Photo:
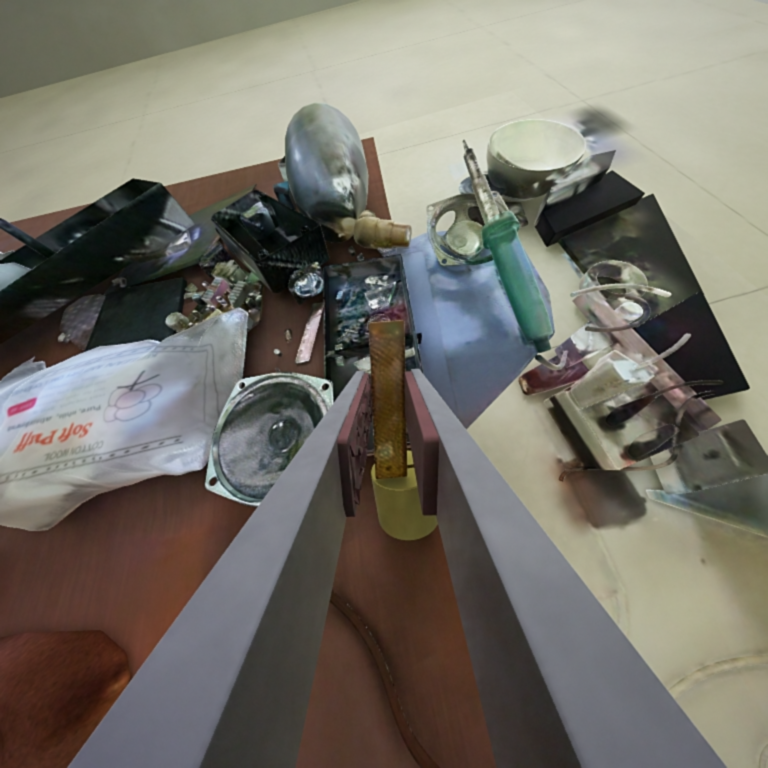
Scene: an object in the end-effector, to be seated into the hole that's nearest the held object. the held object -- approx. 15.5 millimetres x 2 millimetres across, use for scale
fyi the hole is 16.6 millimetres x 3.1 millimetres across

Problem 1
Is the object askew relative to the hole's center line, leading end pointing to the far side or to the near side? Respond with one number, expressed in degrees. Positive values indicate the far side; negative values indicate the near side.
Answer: 4
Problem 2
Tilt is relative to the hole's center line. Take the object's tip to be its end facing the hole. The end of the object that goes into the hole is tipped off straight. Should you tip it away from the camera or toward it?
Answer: toward
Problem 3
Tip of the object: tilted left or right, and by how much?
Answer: Left by 5°
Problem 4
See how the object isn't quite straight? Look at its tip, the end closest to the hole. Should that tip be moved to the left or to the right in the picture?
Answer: Right
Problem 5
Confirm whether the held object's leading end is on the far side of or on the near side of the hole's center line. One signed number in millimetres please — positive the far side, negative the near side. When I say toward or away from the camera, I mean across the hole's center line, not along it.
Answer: -9
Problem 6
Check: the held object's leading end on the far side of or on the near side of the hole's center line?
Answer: near side
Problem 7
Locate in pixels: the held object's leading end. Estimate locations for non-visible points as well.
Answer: [391, 477]
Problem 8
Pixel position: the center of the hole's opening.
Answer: [402, 467]
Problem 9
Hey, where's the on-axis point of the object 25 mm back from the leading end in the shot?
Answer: [389, 431]
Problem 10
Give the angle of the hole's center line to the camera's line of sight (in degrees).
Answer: 56
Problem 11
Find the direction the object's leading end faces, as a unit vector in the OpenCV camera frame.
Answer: [0.04, 0.96, 0.29]
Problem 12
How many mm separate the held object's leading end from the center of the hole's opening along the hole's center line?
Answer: 1 mm
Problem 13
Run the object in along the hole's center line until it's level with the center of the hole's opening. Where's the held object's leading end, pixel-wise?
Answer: [391, 479]
